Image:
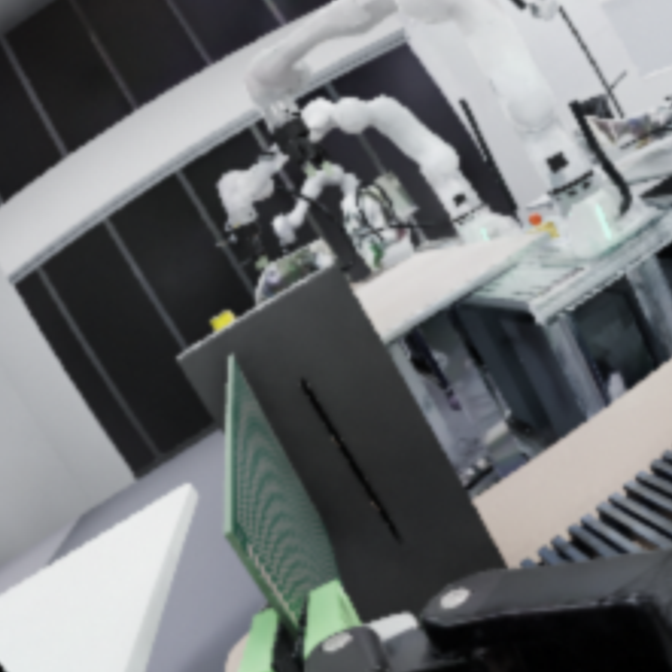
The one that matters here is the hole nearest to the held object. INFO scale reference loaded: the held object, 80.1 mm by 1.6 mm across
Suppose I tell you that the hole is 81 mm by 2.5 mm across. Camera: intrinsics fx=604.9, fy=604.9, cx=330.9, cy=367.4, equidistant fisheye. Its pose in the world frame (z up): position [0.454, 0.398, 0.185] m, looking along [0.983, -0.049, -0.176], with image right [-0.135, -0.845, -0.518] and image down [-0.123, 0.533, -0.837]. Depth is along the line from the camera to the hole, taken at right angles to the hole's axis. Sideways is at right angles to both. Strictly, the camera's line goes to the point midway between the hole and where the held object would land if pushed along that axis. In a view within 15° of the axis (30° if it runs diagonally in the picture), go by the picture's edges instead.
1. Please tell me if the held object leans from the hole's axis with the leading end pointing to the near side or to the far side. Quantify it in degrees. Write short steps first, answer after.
If it were straight, the held object would be seen about 15° from end-on
It's seen about 23° from end-on
Its tail end leans 23 - 15 = 8° to the far side, so its leading end points to the near side
Answer: near side, 8°
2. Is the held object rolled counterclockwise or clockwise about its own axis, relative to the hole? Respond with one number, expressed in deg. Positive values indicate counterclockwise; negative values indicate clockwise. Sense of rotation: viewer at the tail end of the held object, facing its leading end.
-5
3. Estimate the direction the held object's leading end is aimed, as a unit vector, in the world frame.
[0.99, -0.06, 0.13]
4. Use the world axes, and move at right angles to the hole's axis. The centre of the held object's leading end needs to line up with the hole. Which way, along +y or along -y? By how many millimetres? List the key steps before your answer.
Move right ≈ 23.5 mm, along [0.00, -0.99, -0.17]
Move to the far side ≈ 20.0 mm, along [0.00, 0.17, -0.99]
y: 23.5 × -0.99 + 20.0 × 0.17 = -19.9 mm
Answer: -y, 19.9 mm
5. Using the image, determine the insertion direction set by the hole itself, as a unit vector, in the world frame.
[1.00, 0.00, 0.00]
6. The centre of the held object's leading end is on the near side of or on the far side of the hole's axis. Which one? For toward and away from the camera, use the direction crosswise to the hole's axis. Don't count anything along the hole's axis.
near side
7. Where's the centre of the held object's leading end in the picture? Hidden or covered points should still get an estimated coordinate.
[279, 448]
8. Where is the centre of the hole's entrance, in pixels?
[353, 465]
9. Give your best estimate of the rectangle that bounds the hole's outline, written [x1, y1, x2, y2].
[297, 377, 404, 544]
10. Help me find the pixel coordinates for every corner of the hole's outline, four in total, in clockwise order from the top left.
[297, 380], [303, 377], [404, 541], [399, 544]
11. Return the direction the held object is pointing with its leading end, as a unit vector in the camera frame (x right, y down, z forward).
[-0.15, -0.27, 0.95]
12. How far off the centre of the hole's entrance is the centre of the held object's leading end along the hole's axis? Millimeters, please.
Can't tell exactly from this far: about 0 to 21 mm. A closer look would settle it.
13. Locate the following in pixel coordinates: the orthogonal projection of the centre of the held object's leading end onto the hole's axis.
[356, 470]
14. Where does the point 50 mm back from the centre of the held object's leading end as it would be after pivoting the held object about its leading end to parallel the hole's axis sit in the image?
[288, 490]
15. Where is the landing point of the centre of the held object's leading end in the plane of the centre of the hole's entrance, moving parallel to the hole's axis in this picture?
[279, 444]
